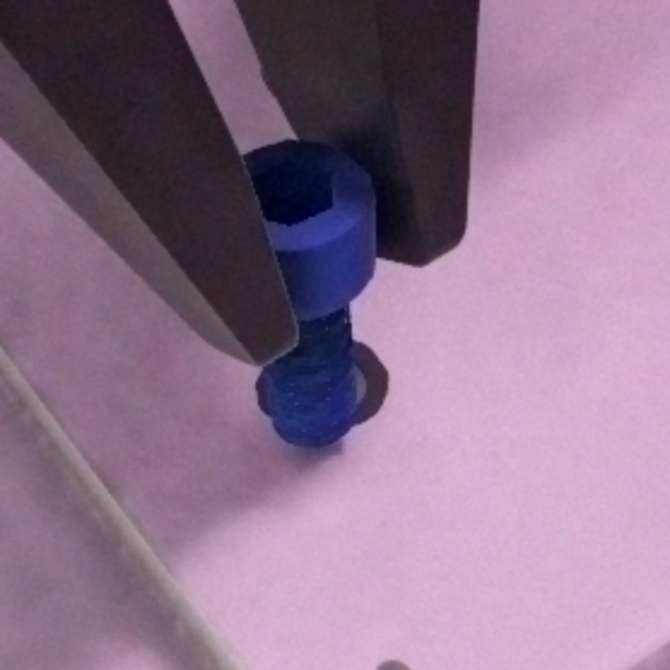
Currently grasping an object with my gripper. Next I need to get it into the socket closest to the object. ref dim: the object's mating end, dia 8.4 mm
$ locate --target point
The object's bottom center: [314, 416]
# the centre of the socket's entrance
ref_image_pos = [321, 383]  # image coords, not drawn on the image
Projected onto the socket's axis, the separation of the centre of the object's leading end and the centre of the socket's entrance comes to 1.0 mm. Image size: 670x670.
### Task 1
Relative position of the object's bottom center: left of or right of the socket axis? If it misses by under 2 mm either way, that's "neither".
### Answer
neither
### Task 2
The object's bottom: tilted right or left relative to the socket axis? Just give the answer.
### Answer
Right
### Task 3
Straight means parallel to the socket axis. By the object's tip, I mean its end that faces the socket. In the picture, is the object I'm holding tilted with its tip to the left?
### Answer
No
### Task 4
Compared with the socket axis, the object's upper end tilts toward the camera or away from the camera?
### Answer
Away
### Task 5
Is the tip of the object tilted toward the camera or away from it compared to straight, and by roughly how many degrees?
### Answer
Toward the camera, 3°
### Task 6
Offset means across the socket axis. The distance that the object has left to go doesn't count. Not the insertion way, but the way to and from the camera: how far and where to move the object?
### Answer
5 mm farther from the camera
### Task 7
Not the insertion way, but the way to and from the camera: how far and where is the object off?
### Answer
5 mm too close to the camera
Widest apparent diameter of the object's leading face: 87 px
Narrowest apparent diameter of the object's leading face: 67 px
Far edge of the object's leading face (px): [313, 383]
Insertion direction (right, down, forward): [0.13, 0.54, 0.83]
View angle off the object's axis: 39 deg
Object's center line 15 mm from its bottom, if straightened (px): [310, 313]
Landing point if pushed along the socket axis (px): [314, 423]
